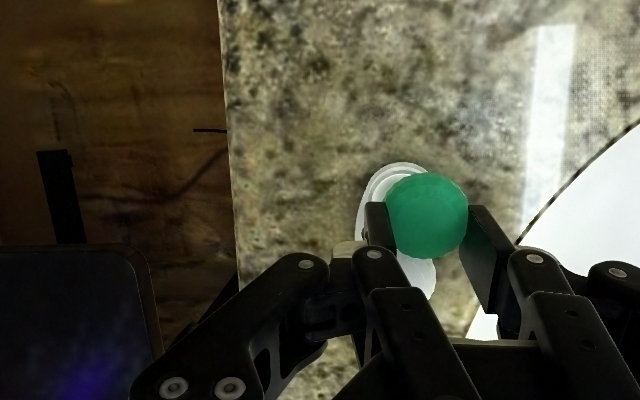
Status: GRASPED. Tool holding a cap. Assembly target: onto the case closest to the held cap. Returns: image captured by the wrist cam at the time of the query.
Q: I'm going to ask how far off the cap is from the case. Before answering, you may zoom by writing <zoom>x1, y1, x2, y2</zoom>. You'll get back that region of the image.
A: <zoom>320, 130, 500, 310</zoom>
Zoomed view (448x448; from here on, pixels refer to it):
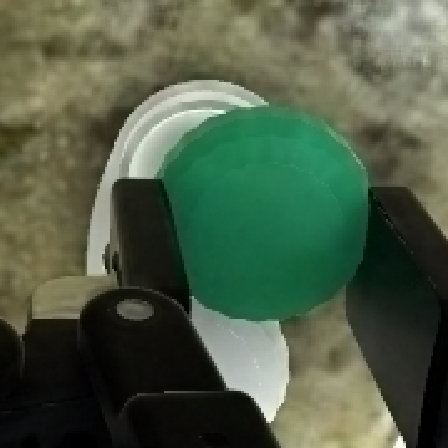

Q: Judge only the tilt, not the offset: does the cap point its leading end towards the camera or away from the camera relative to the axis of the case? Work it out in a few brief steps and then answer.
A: Leading end at [257, 206]
10 mm back along its center line: [265, 234]
If it were straight, that would be at [262, 227]
The difference has a component of 7.7 px away from the camera
At about 6.81 px/mm, that's 7.7 / 6.81 = 1.1 mm
Its rear end leans asin(1.1 / 10) = 6° that way, so its leading end points towards the camera
Final answer: towards
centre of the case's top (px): [204, 183]
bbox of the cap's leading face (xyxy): [148, 103, 368, 303]
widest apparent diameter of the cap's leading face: 221 px
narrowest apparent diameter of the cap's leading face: 198 px
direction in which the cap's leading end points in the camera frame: [0.10, -0.36, 0.93]
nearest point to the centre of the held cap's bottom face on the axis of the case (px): [206, 201]
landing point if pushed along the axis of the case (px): [252, 188]
